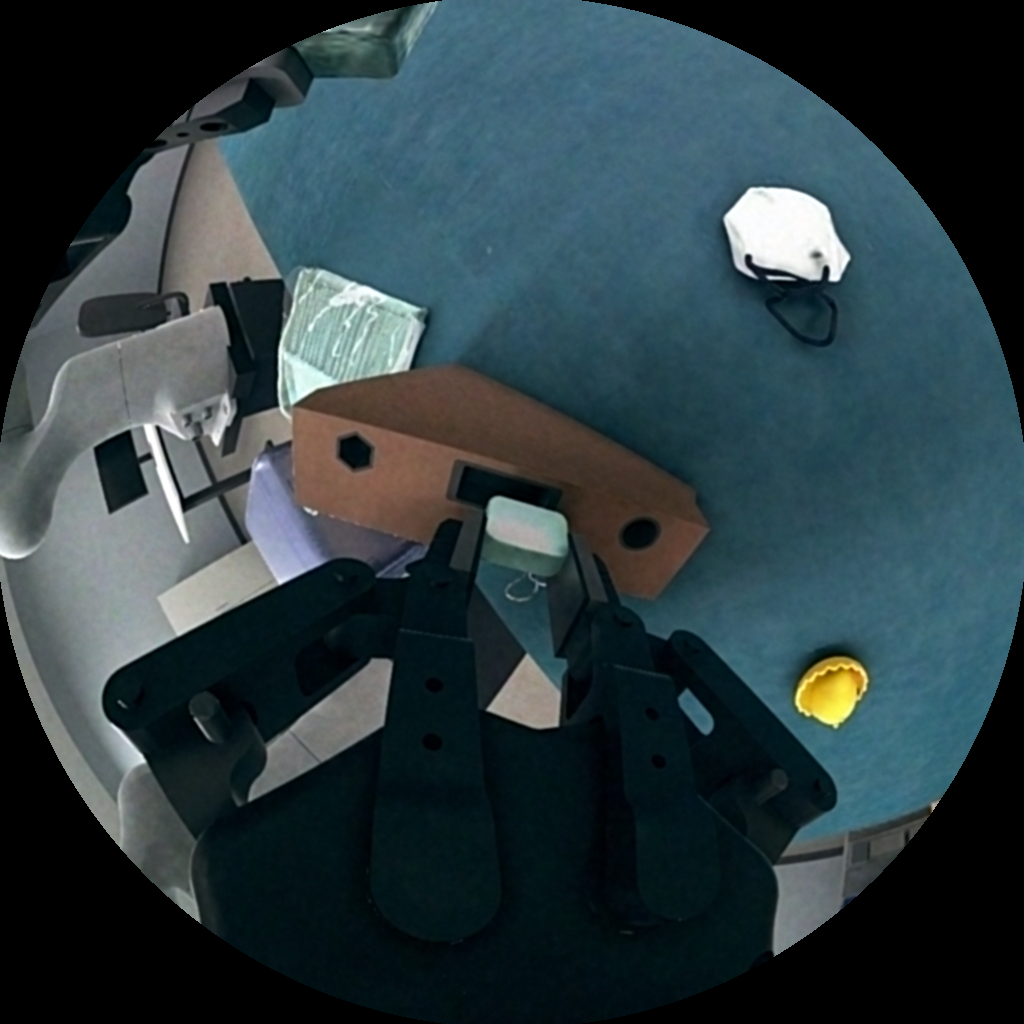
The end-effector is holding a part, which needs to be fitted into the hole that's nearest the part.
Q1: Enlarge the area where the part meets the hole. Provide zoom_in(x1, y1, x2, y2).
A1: zoom_in(430, 360, 650, 580)
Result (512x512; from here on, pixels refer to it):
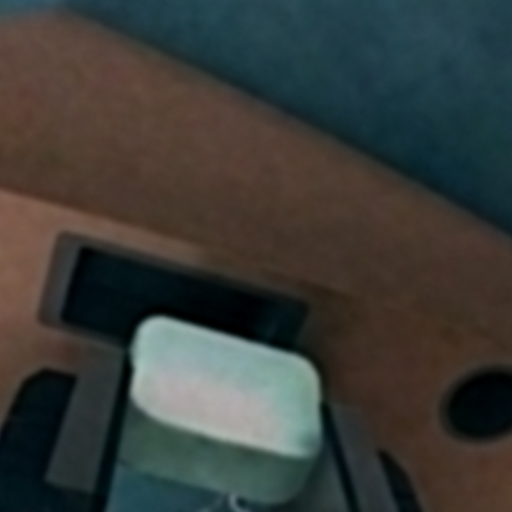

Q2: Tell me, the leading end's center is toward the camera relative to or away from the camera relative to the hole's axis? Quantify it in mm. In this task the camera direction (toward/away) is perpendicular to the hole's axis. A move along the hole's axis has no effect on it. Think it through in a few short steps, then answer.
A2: Leading end at (221, 362), hole at (170, 312)
Gap along the axis ≈ 3.6 mm
Pushed straight in, it lands at (222, 348)
Its miss has a component of 31.5 px away from the camera
Scale that way ≈ 5.55 px/mm
Offset = 31.5 / 5.55 = 5.7 mm
Answer: Away, 5.7 mm

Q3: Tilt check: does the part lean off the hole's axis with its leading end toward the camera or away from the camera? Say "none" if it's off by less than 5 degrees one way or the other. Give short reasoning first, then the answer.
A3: If it were straight, the part would be seen about 37° from end-on
It's seen about 36° from end-on
Its rear end leans 37 - 36 = 1° toward the camera, so its leading end points away from the camera
Answer: none

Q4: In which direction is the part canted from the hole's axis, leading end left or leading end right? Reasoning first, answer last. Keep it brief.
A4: Leading end at (221, 362)
20 mm back along its center line: (215, 453)
If it were straight, that would be at (219, 455)
The difference has a component of 4.2 px left
At about 7.82 px/mm, that's 4.2 / 7.82 = 0.5 mm
Its rear end leans asin(0.5 / 20) = 1° that way, so its leading end points right
Answer: Right

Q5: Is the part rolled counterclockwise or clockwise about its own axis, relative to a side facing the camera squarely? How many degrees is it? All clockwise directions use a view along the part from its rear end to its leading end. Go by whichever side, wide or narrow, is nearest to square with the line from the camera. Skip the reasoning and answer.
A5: Clockwise, 14 degrees

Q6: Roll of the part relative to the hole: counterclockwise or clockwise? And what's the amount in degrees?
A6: Counterclockwise, 1 degree
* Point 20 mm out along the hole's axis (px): (160, 399)
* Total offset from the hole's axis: 9.8 mm
